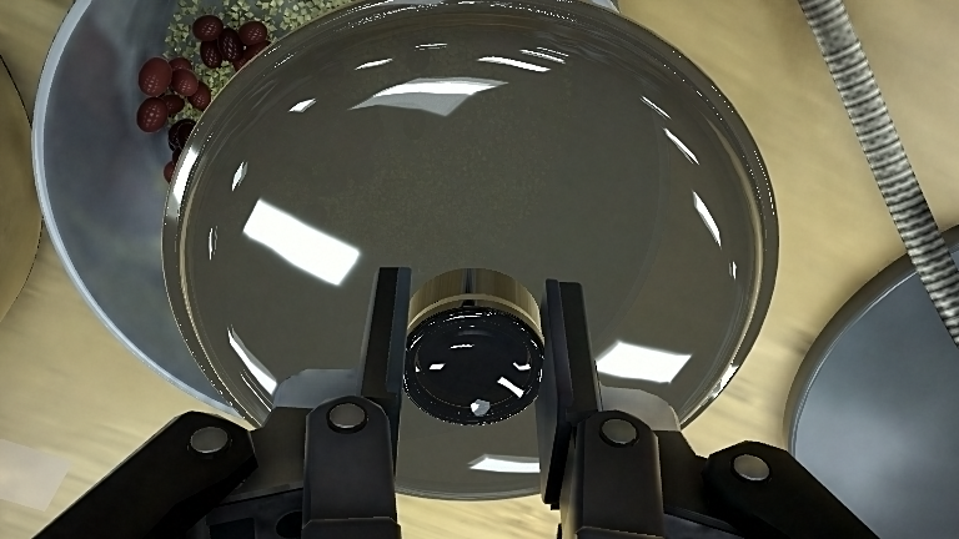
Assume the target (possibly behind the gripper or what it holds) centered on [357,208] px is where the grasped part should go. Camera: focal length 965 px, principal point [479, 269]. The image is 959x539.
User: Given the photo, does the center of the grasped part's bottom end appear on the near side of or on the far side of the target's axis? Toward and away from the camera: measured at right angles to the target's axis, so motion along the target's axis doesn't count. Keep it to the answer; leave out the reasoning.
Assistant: Far side
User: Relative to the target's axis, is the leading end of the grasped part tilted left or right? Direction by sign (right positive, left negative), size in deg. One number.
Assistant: 1
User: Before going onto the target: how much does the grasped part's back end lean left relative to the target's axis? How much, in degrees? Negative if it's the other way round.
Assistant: 1
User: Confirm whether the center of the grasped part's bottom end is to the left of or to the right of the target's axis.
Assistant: Right
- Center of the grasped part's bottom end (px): [471, 280]
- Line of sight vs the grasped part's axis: 34 degrees
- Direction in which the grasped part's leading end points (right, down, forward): [-0.01, -0.55, 0.83]
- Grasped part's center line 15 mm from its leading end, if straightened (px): [473, 324]
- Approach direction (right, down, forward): [-0.03, -0.54, 0.84]
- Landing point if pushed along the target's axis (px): [471, 268]
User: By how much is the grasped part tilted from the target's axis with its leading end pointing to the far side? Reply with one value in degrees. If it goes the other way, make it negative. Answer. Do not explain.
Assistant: -1
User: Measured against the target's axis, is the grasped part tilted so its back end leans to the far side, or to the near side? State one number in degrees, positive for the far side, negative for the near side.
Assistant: 1
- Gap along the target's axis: 4.6 mm
